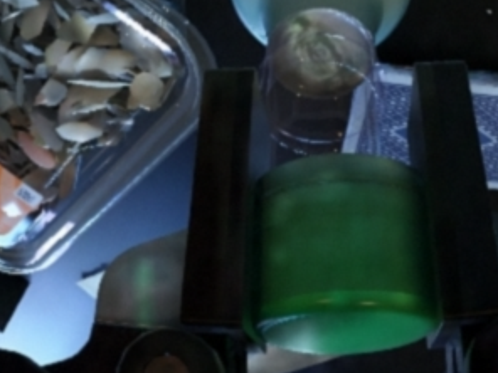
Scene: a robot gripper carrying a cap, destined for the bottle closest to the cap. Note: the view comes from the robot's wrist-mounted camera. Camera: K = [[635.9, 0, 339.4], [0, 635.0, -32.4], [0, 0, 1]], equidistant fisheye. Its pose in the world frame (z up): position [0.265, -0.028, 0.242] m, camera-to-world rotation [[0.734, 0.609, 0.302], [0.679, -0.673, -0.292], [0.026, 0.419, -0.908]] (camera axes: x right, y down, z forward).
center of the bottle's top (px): (321, 157)
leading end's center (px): (340, 197)
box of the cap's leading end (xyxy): [250, 151, 430, 234]
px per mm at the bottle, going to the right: 6.1
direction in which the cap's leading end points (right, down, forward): [-0.03, -0.66, 0.75]
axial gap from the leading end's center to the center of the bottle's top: 15 mm
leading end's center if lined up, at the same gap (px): (321, 222)
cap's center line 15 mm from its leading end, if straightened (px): (343, 280)

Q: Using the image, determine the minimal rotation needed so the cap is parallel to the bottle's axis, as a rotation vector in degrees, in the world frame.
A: [-12, -12, 0]

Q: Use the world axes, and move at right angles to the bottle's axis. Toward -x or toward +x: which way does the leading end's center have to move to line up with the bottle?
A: +x

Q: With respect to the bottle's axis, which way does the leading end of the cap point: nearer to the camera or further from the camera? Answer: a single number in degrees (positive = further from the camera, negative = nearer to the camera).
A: -17

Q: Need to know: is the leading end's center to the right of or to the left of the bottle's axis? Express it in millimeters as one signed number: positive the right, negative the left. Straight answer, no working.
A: 3

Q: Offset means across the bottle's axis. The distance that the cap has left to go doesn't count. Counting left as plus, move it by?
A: 3 mm

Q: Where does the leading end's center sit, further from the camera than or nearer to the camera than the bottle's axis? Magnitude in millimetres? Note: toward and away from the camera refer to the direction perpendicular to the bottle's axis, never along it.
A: 5 mm nearer

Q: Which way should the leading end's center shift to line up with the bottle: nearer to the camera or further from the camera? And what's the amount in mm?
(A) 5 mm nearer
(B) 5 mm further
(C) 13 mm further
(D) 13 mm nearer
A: B
